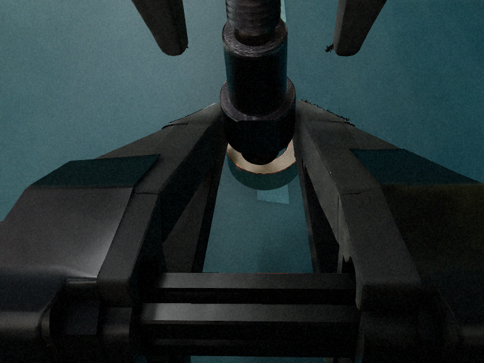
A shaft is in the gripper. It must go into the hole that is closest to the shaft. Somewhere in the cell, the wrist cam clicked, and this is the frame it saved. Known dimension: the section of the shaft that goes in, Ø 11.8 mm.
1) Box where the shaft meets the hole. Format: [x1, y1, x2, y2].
[140, 20, 350, 230]
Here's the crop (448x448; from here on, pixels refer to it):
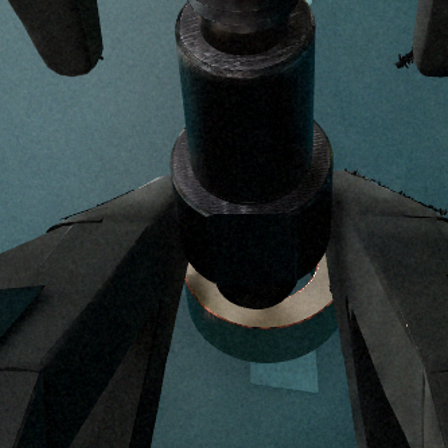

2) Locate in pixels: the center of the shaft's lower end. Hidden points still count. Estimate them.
(255, 279)

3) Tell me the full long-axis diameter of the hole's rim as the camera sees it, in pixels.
103

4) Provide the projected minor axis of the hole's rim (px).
85

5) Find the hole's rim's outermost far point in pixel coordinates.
(264, 215)

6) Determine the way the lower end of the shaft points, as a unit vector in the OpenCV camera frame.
[0.05, 0.51, 0.86]

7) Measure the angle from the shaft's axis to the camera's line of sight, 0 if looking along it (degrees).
34

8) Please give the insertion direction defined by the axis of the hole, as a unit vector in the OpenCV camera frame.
[0.05, 0.51, 0.86]

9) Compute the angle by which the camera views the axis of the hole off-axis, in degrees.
35

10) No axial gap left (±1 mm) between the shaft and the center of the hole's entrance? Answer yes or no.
no

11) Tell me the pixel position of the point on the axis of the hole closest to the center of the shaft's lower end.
(265, 236)

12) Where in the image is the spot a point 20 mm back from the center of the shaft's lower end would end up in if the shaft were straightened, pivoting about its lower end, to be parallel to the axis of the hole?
(251, 191)

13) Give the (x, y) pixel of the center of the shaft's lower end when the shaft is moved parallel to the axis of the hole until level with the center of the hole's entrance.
(256, 299)

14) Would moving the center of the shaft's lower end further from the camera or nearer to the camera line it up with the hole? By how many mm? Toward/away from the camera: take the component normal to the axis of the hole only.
7 mm further

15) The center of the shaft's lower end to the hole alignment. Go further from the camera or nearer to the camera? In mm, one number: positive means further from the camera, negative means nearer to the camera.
7

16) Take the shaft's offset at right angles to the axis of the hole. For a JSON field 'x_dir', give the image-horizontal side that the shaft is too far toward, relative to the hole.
left

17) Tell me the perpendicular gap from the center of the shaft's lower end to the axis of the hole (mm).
8
